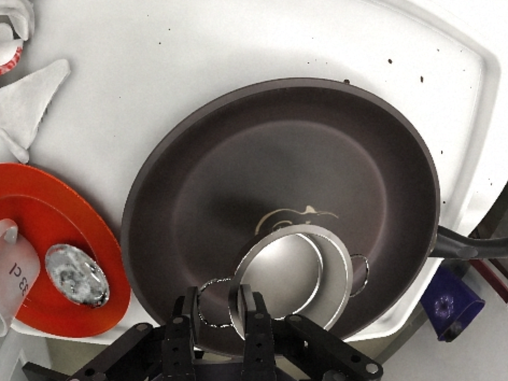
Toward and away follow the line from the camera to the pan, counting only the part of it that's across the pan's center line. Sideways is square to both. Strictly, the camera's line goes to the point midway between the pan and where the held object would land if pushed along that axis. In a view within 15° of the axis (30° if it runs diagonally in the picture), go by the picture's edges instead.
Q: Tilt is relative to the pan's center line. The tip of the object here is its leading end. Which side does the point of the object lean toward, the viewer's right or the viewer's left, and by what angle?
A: The viewer's left, 17°
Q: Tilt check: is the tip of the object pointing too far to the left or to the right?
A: left
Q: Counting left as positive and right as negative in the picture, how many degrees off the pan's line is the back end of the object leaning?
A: -17°
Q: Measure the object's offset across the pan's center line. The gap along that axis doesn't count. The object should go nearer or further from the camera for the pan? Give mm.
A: Further, 17.8 mm.
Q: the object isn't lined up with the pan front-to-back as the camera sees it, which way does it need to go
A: back, away from the camera
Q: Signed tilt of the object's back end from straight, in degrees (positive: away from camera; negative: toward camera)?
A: -15°
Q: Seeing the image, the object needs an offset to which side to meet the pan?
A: The right
